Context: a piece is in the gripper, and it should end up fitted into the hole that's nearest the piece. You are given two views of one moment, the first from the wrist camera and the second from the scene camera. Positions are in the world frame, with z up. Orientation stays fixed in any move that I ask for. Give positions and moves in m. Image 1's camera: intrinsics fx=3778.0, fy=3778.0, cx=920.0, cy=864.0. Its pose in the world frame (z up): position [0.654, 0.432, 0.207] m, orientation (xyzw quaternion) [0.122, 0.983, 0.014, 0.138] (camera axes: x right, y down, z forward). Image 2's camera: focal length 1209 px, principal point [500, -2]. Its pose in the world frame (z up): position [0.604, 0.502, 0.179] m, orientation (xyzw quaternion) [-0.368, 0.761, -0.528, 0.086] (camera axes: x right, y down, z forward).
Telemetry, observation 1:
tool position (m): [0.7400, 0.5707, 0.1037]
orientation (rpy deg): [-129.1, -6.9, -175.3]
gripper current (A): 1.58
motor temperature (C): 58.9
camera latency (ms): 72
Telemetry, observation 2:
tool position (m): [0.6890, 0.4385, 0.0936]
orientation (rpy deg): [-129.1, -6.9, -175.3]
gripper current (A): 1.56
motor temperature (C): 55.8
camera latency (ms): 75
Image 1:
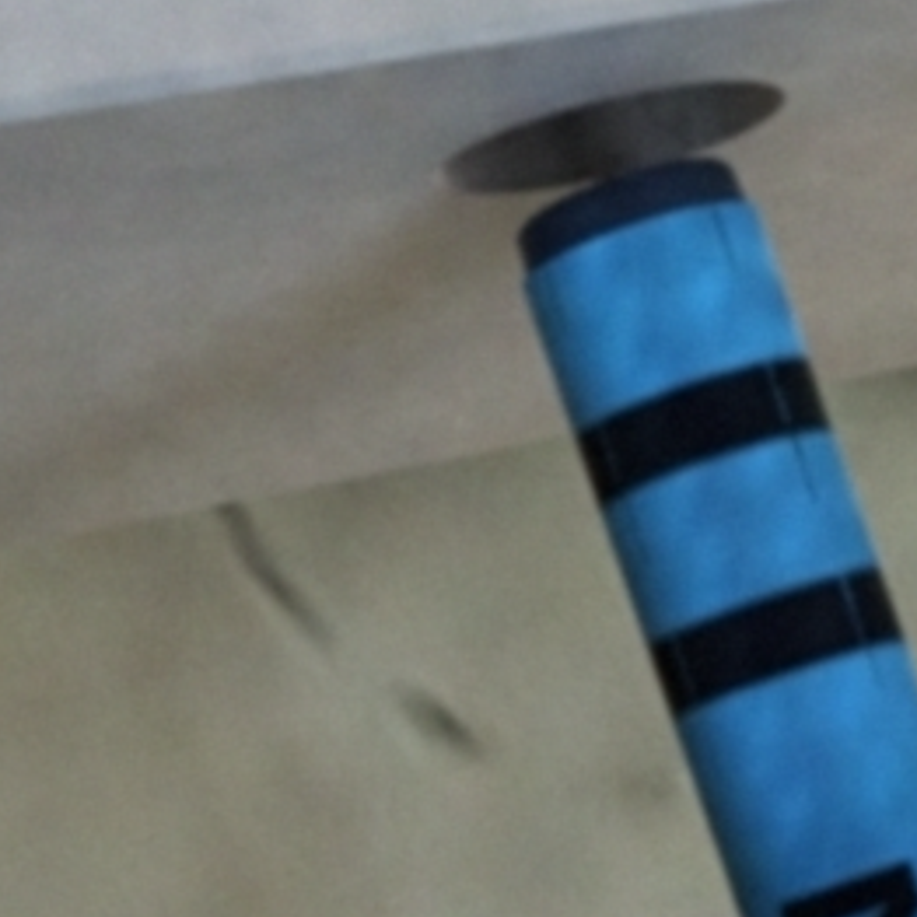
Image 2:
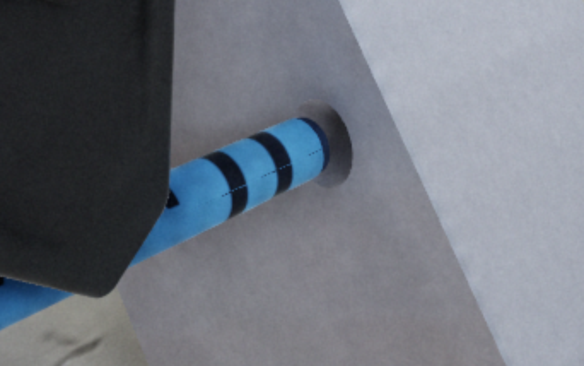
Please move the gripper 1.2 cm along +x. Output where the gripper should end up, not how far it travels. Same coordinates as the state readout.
[0.7010, 0.4385, 0.0936]

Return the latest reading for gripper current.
1.56 A
